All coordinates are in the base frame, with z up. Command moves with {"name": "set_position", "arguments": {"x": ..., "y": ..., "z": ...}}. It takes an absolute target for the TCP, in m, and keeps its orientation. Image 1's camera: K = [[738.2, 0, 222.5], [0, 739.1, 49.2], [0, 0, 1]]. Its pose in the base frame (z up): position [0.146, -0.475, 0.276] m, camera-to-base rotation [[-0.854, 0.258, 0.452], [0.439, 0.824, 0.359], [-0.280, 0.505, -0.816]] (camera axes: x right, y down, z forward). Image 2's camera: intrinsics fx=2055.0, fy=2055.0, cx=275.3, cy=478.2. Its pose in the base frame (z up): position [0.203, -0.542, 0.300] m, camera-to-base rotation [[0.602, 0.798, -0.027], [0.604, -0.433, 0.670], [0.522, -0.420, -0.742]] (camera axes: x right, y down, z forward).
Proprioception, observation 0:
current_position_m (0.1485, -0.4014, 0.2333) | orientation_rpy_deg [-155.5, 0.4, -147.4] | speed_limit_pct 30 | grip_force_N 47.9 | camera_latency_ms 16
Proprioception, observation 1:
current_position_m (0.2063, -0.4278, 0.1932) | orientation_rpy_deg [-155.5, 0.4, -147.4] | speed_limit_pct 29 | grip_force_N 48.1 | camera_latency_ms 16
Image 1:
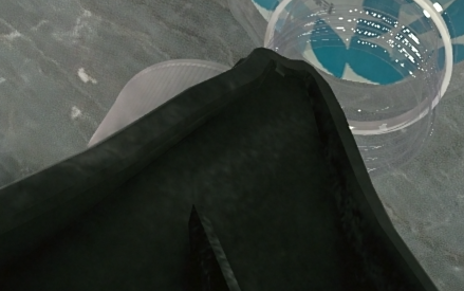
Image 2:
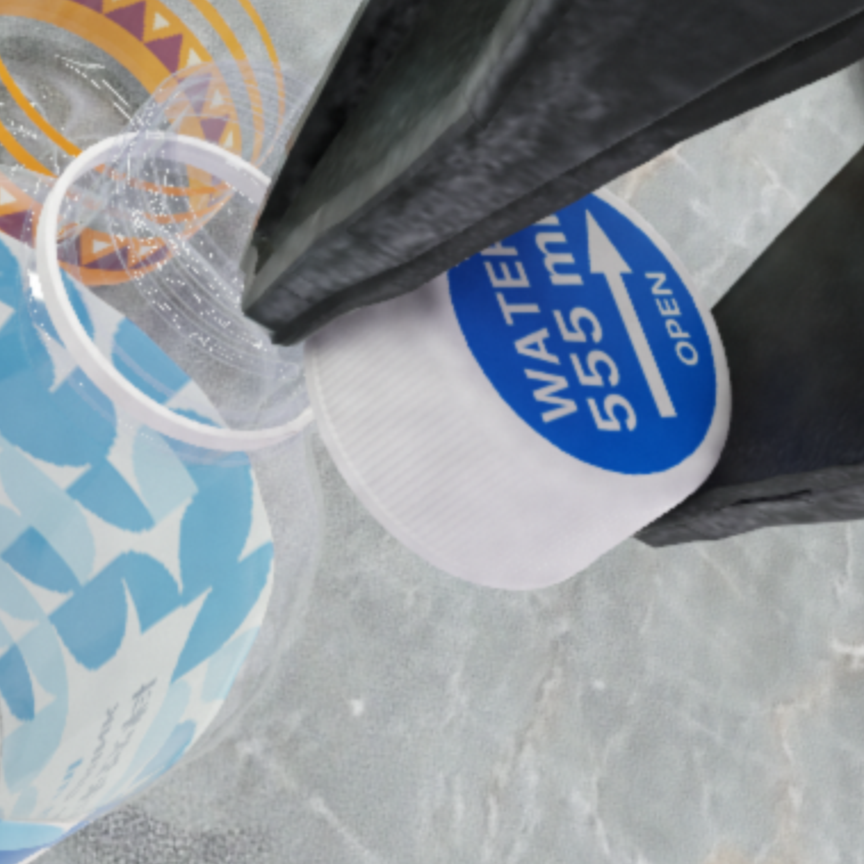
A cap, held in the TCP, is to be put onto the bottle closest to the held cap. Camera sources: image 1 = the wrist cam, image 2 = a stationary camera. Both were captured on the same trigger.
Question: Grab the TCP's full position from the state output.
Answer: (0.2063, -0.4278, 0.1932)
